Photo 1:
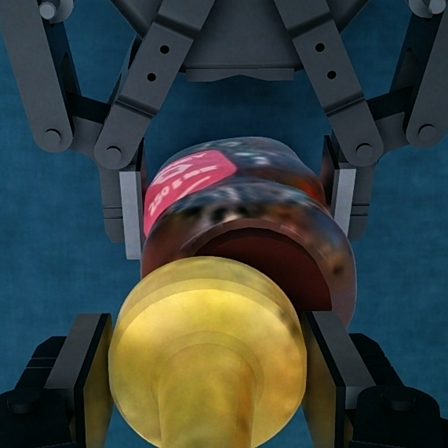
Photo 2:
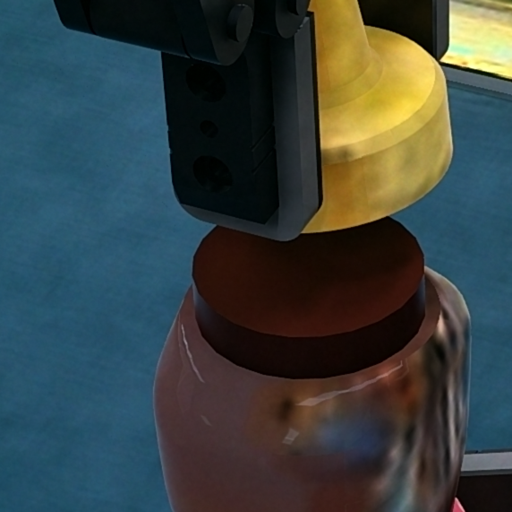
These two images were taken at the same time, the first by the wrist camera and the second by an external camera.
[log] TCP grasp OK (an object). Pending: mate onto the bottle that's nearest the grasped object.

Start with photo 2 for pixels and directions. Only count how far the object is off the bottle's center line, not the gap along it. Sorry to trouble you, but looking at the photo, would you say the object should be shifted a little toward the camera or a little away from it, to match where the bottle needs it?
toward
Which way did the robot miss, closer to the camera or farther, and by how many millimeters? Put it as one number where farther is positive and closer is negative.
+12 mm
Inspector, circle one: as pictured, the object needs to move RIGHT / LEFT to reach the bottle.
Left
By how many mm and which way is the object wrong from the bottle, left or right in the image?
3 mm right
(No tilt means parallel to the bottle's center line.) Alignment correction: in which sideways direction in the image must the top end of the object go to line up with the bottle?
Right
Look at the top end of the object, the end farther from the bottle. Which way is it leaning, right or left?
Left
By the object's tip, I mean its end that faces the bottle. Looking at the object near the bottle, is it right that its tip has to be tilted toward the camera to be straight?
No
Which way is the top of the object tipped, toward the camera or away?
away
